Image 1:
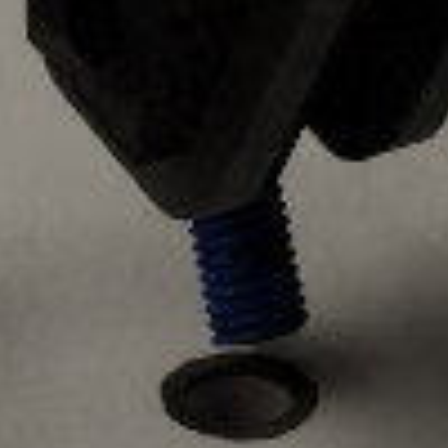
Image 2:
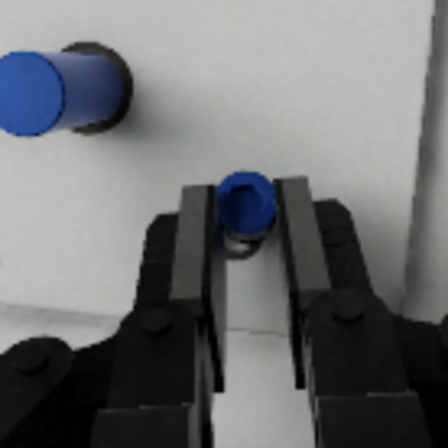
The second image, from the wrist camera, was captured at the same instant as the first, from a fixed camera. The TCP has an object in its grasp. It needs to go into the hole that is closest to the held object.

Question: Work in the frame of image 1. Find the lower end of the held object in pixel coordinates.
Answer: x=260, y=332

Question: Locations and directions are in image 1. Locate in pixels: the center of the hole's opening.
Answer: x=239, y=395

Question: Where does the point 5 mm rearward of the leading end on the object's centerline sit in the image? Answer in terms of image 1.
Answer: x=248, y=272

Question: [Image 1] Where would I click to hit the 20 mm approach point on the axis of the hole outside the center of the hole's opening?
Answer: x=241, y=172

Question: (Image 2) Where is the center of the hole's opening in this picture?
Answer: x=236, y=234

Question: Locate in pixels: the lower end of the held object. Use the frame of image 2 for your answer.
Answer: x=251, y=228

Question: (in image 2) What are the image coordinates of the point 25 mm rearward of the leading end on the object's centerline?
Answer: x=246, y=205

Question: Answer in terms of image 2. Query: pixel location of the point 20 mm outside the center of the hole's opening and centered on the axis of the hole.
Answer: x=226, y=254

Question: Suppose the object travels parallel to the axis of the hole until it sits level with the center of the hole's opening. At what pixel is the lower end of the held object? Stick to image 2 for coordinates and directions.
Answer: x=252, y=225

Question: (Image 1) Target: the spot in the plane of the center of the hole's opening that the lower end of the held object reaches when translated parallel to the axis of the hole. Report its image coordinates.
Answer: x=259, y=369

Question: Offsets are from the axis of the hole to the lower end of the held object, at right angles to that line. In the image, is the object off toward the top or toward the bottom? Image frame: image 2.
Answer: Top

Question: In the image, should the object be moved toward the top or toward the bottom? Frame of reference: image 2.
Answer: Bottom

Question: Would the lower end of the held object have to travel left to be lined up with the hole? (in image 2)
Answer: yes

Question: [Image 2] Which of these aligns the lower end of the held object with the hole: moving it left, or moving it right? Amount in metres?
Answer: left, 0.004 m

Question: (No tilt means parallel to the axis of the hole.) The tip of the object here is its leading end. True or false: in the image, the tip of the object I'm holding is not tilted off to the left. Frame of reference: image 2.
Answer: False

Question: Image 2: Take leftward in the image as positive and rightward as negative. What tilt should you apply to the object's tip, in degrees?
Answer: -2°

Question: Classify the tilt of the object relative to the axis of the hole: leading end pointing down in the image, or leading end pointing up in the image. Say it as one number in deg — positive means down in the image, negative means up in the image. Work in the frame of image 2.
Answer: +23

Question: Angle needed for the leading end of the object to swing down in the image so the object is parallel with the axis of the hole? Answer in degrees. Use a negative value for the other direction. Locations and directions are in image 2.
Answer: -23
